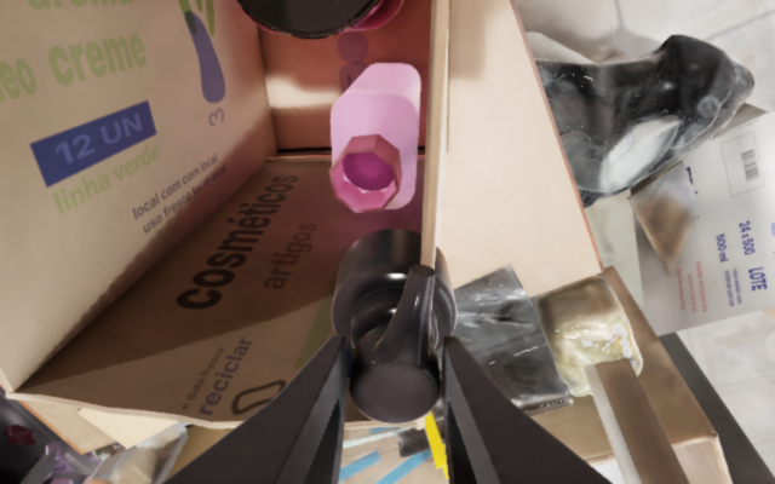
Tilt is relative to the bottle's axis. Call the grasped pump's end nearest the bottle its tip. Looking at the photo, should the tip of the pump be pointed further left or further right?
It should be pointed further right.
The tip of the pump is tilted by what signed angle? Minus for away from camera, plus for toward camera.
-2.3°
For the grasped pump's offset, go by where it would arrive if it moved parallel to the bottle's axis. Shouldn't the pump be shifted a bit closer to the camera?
Yes
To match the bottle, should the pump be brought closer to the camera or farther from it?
Closer
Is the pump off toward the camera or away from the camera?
away from the camera
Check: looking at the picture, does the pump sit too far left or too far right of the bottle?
Too far right
